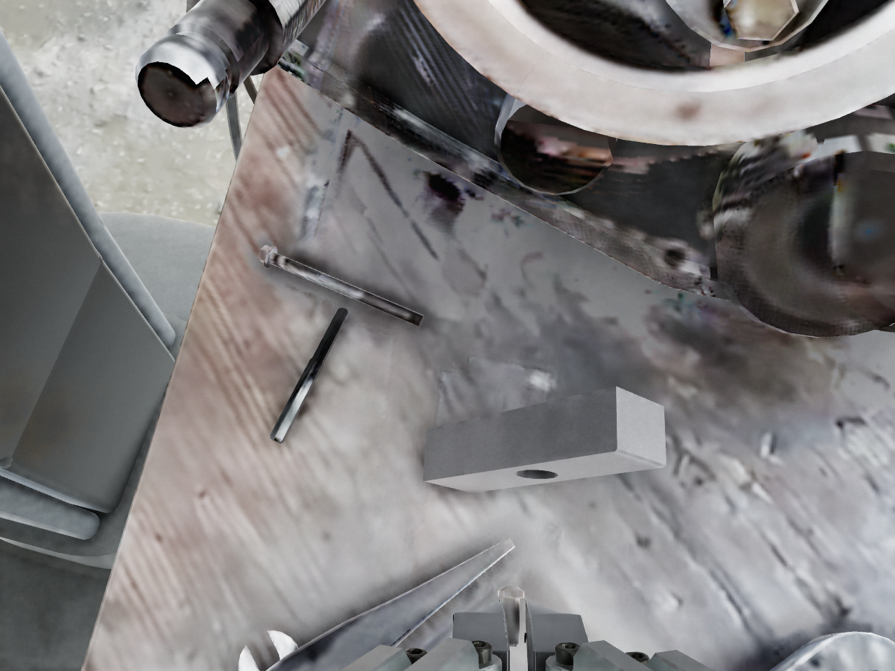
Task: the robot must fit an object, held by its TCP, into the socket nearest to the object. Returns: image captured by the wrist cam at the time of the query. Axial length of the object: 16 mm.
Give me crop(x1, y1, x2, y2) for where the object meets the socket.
crop(340, 391, 620, 671)
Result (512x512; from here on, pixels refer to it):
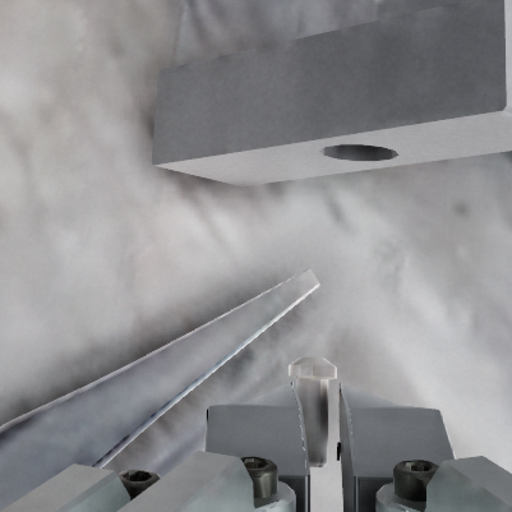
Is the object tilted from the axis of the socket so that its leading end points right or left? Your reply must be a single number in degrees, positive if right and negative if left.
-1
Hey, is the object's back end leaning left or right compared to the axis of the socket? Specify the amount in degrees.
1° right
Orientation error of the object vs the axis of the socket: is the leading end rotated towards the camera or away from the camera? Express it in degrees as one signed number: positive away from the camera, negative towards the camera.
-1
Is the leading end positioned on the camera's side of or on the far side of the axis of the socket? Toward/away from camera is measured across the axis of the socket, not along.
Camera's side
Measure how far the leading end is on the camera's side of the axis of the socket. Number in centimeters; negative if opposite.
0.27
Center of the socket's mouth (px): (359, 153)
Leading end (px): (312, 357)
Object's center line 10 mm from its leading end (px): (312, 425)
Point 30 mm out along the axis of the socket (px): (355, 341)
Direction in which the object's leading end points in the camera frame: [0.04, -0.93, 0.36]
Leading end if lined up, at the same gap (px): (354, 361)
